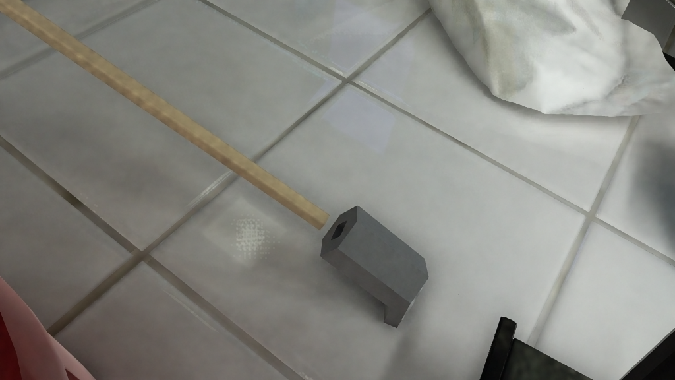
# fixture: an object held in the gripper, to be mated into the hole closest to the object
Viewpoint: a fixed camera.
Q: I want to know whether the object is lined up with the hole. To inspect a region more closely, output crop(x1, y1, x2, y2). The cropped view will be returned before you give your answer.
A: crop(240, 130, 370, 260)
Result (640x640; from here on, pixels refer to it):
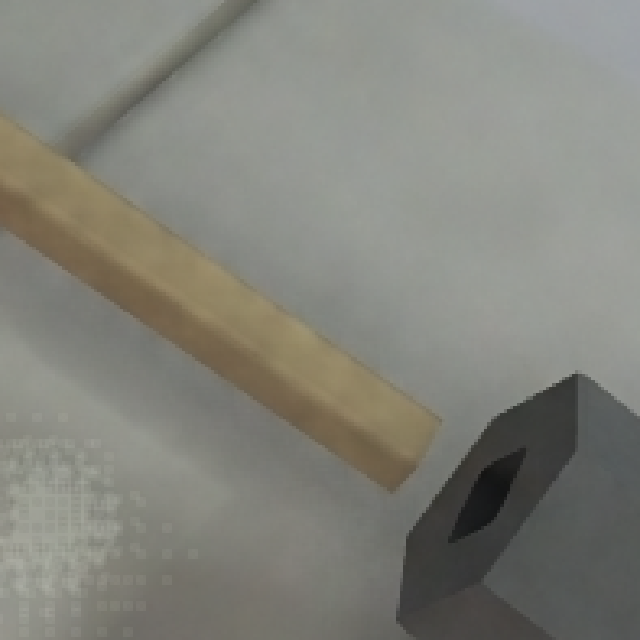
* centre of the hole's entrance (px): (487, 494)
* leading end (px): (417, 456)
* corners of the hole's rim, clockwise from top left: (481, 468), (531, 442), (494, 522), (444, 547)
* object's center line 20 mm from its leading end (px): (131, 259)
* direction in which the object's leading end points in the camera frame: [0.81, 0.57, 0.13]
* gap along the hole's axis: 1.8 mm
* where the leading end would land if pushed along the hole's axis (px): (440, 473)
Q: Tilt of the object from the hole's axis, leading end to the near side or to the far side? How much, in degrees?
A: near side, 9°
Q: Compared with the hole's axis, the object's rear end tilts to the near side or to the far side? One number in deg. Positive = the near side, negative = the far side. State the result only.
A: -9
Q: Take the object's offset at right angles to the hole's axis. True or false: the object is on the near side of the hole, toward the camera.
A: False
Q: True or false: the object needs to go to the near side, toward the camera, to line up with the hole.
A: True
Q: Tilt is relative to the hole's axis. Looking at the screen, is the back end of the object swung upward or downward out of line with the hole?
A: downward
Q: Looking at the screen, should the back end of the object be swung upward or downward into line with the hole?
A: upward
